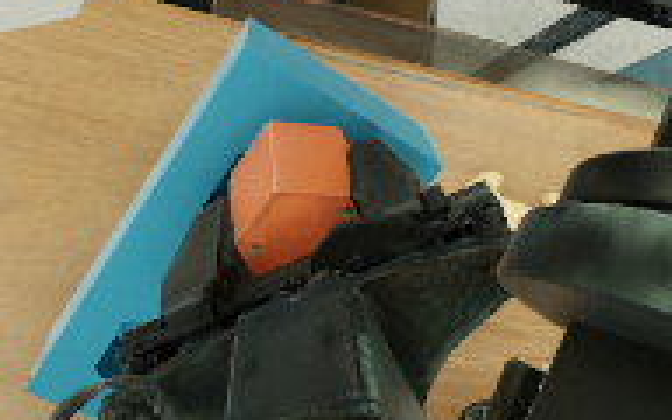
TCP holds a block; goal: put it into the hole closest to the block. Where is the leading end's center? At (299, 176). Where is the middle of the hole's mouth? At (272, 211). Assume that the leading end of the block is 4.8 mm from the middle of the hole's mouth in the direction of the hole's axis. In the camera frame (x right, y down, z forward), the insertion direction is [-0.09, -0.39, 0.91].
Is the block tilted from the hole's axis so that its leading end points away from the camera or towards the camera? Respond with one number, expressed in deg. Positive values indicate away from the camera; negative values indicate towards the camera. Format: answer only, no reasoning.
-6
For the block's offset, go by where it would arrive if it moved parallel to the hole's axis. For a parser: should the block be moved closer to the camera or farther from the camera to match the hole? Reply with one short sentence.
It should be moved farther from the camera.
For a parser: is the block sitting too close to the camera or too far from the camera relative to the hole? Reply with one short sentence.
It is too close to the camera.
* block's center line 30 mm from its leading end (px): (308, 232)
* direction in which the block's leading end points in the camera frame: [-0.13, -0.49, 0.86]
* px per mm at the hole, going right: 3.0
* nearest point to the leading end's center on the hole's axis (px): (272, 218)
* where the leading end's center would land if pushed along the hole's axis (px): (298, 169)
